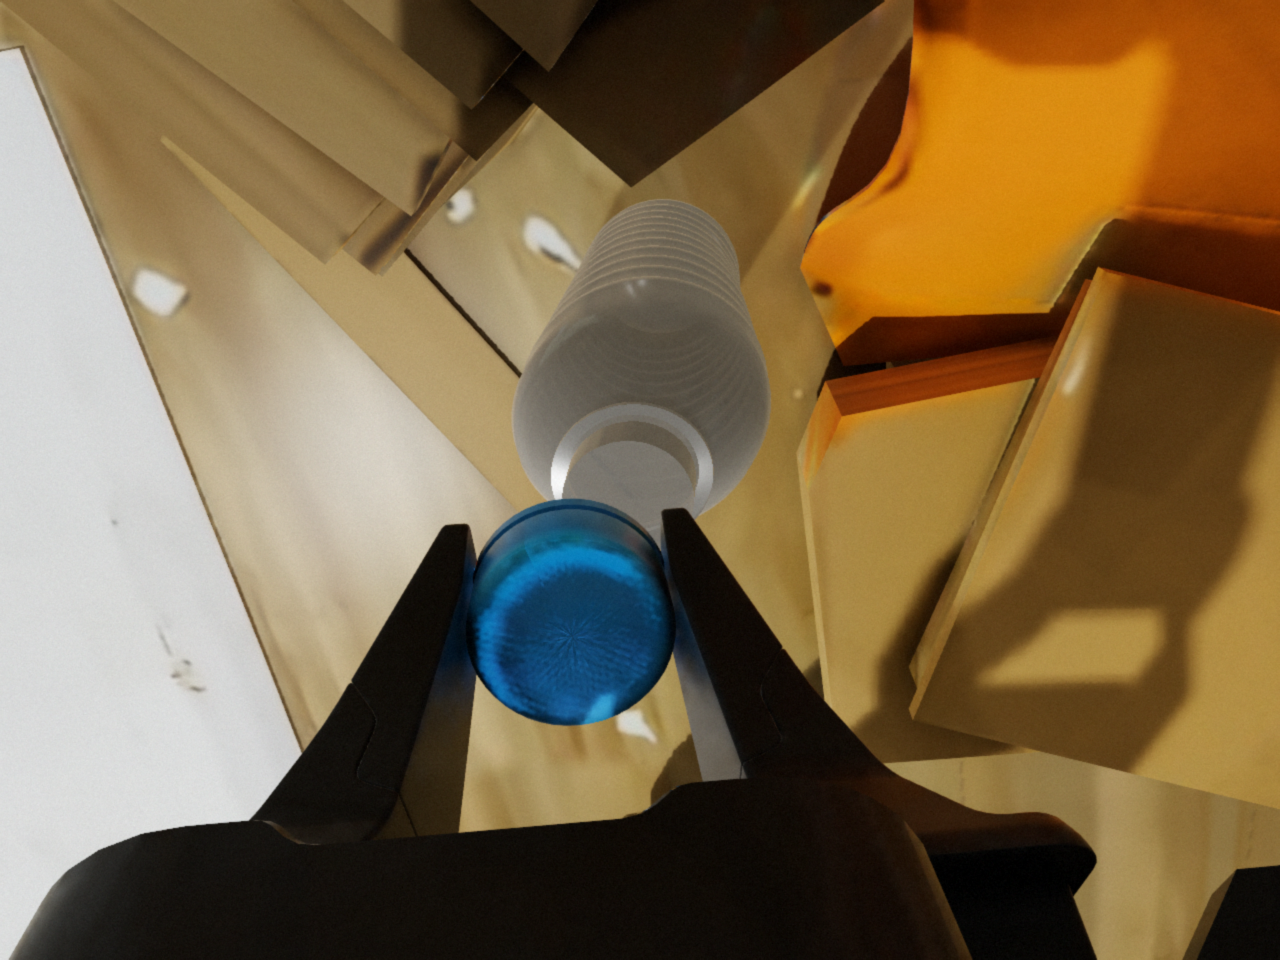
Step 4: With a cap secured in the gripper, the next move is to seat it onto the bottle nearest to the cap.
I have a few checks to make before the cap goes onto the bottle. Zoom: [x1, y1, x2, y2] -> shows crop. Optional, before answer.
[380, 260, 850, 730]
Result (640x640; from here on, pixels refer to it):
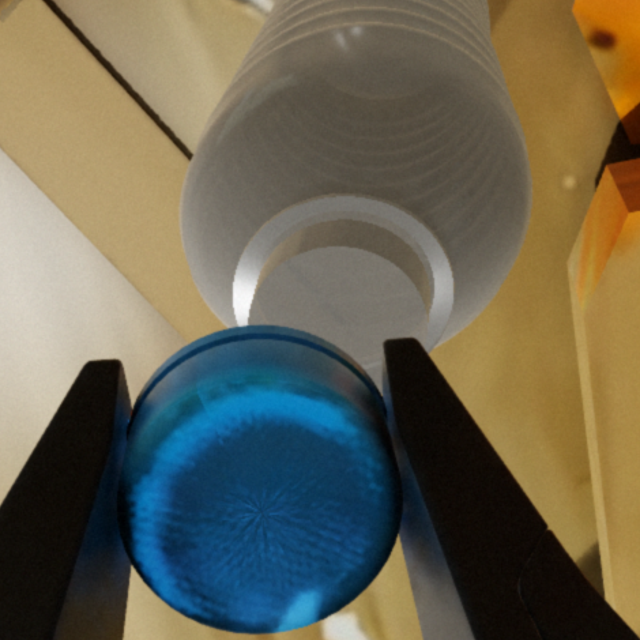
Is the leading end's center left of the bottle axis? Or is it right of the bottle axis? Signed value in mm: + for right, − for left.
-8.7
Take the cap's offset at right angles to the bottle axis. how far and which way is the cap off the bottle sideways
8.7 mm left
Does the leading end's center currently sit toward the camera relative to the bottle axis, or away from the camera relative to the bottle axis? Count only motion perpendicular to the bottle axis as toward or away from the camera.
toward
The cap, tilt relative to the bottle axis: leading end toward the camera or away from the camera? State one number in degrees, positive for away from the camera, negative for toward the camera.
9
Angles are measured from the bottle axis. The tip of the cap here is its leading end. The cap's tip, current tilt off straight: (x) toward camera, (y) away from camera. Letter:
y
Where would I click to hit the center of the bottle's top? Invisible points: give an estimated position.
(337, 328)
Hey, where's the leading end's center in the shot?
(260, 452)
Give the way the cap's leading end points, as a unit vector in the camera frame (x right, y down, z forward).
[-0.08, -0.29, 0.95]
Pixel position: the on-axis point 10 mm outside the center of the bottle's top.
(336, 361)
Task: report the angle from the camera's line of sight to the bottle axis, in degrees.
27 degrees
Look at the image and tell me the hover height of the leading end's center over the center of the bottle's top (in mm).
38.9 mm
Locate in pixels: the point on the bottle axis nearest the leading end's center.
(332, 476)
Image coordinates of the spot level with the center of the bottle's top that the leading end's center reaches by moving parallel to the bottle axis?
(279, 307)
